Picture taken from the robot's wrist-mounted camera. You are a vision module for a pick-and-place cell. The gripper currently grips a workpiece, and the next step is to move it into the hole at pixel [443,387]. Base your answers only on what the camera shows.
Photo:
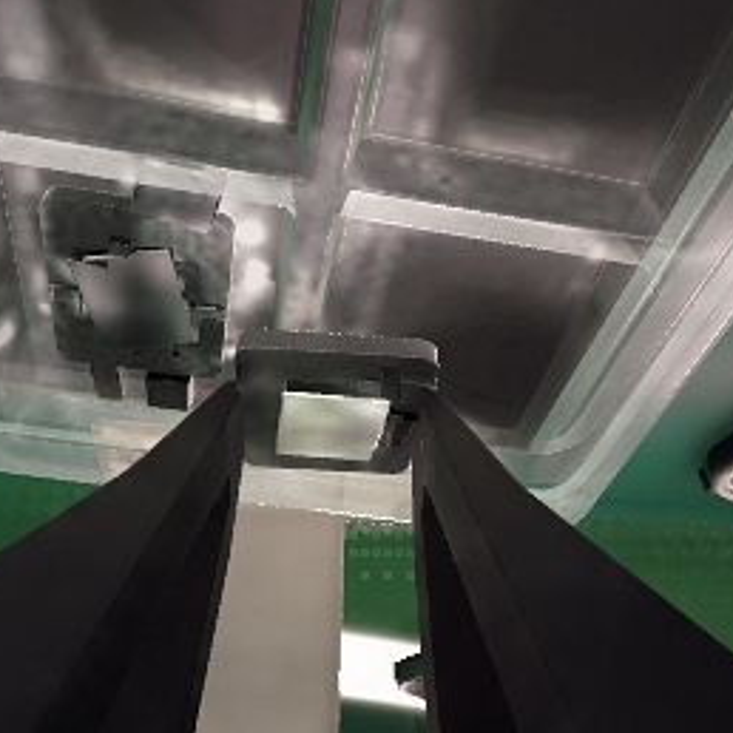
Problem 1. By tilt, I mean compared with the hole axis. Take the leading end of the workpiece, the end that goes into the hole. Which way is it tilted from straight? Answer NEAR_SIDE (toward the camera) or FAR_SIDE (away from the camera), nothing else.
NEAR_SIDE

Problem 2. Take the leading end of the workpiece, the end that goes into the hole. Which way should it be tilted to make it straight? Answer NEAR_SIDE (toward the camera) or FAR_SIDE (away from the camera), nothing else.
FAR_SIDE

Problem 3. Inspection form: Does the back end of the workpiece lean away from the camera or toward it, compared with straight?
The back end leans 7° away from the camera.

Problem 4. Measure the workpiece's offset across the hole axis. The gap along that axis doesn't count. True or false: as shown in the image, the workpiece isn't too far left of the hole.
False

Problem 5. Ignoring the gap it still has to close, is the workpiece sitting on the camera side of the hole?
Yes

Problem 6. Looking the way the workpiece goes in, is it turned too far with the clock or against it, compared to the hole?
Against it

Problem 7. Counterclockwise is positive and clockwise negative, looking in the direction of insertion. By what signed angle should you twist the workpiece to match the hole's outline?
-6°

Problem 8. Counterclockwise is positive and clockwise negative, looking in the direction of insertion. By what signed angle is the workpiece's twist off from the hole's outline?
+6°
